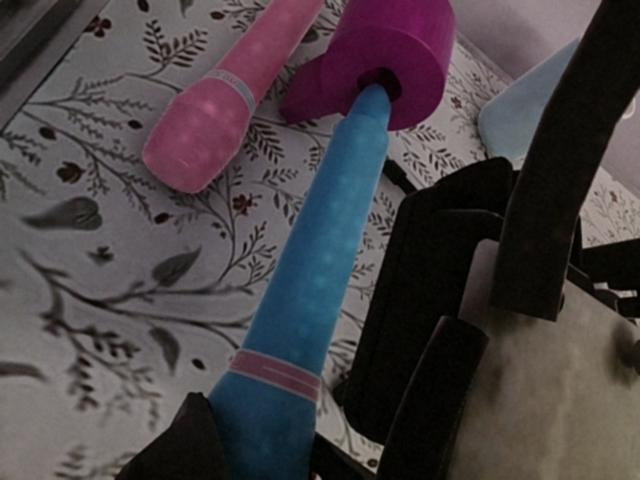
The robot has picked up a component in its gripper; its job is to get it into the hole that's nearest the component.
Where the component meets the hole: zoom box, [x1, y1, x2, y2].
[290, 40, 450, 200]
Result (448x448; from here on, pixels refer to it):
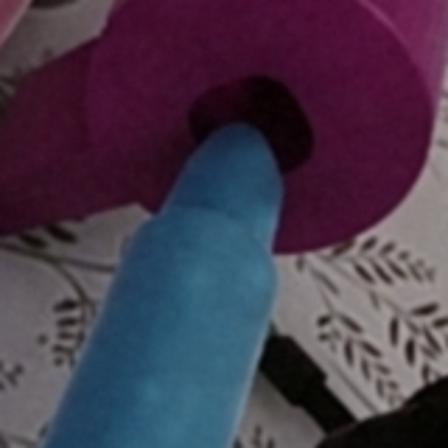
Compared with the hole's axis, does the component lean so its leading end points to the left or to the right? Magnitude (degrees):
2° right
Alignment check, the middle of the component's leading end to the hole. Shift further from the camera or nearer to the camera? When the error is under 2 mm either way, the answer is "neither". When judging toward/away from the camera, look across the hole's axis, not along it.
nearer
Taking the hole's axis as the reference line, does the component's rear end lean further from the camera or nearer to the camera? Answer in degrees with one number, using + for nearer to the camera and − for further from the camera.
4
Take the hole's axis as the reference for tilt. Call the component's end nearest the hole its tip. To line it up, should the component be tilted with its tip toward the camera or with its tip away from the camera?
Tilt it 4° with its tip toward the camera.
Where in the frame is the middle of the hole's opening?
[250, 131]
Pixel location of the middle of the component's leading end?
[242, 156]
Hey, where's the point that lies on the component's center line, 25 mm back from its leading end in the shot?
[214, 234]
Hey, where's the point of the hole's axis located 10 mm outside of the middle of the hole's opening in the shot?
[240, 164]
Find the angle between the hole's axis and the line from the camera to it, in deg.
42
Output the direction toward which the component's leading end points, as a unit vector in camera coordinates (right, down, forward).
[0.31, -0.84, 0.45]
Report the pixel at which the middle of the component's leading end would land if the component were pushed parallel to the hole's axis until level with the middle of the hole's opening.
[247, 142]
